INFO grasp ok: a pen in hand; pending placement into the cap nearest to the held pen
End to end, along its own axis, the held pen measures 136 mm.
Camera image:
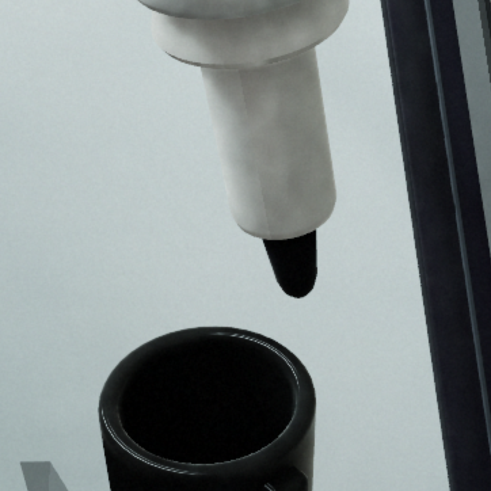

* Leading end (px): [300, 294]
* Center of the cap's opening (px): [207, 395]
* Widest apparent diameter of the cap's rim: 178 px
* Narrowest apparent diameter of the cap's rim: 123 px
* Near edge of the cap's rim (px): [206, 460]
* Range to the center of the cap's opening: 10.1 cm
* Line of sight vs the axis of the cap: 47.2 deg
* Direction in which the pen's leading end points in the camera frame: [0.15, 0.85, 0.50]
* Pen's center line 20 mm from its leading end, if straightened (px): [298, 51]
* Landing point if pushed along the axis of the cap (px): [300, 295]

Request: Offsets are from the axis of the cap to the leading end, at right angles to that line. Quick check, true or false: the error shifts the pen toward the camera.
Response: False

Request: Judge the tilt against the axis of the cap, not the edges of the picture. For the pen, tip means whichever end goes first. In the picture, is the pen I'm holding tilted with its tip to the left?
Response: No

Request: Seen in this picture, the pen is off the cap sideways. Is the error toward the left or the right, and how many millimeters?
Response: Toward the right, 6.5 mm

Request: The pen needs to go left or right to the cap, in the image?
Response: Left
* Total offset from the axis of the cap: 11.9 mm
